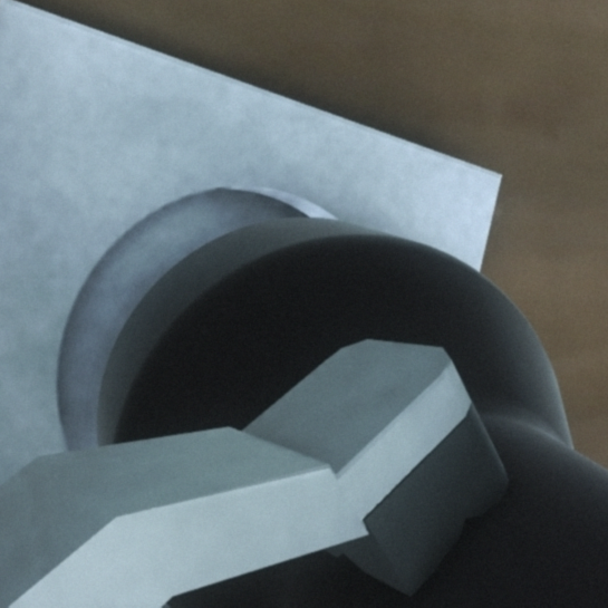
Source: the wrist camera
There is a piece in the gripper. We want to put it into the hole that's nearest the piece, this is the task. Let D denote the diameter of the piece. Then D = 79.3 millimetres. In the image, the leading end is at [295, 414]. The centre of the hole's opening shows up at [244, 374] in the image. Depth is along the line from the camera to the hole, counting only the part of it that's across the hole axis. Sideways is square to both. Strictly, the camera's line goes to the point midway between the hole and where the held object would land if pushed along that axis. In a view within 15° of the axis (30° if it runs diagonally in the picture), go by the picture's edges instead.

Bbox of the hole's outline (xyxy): [56, 186, 403, 557]
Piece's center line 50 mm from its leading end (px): [408, 536]
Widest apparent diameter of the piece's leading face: 396 px
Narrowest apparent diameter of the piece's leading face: 357 px
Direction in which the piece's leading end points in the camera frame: [-0.22, -0.19, 0.96]
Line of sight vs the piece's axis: 27°
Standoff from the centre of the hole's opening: 13.7 mm
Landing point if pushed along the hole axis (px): [267, 400]
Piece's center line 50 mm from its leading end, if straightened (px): [454, 489]
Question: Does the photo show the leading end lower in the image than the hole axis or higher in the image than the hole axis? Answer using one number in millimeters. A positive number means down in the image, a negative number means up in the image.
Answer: 3.2
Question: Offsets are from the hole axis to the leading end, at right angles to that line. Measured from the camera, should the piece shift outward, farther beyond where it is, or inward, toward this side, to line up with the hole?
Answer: Inward
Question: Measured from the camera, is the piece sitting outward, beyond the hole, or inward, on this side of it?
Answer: Outward
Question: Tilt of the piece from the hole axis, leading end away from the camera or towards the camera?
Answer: Away
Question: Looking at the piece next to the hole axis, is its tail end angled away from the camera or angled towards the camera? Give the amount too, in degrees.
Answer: Towards, 4°
